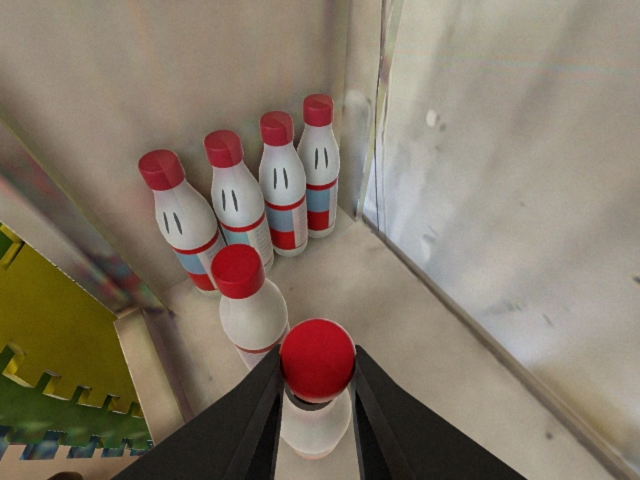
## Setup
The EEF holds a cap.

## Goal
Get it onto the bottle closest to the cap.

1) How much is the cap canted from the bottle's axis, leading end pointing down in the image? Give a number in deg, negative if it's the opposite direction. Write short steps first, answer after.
Leading end at (317, 362)
10 mm back along its center line: (317, 357)
If it were straight, that would be at (317, 353)
The difference has a component of 3.8 px down in the image
At about 3.15 px/mm, that's 3.8 / 3.15 = 1.2 mm
Its upper end leans asin(1.2 / 10) = 7° that way, so its leading end points up in the image
Final answer: -7

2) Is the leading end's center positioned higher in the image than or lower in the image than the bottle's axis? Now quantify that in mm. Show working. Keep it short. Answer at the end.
Leading end at (317, 362), bottle at (311, 379)
Gap along the axis ≈ 14.1 mm
Pushed straight on, it lands at (317, 373)
Its miss has a component of 6.7 px up in the image
Scale that way ≈ 2.76 px/mm
Offset = 6.7 / 2.76 = 2.4 mm
Final answer: 2.4 mm higher

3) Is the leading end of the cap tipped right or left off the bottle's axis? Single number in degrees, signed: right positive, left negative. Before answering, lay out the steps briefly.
Leading end at (317, 362)
10 mm back along its center line: (317, 357)
If it were straight, that would be at (317, 353)
The difference has a component of 0.1 px right
At about 3.08 px/mm, that's 0.1 / 3.08 = 0.0 mm
Its upper end leans asin(0.0 / 10) = 0° that way
Final answer: 0

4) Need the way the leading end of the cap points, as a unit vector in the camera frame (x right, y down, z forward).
[-0.01, 0.51, 0.86]

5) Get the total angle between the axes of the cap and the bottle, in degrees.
7
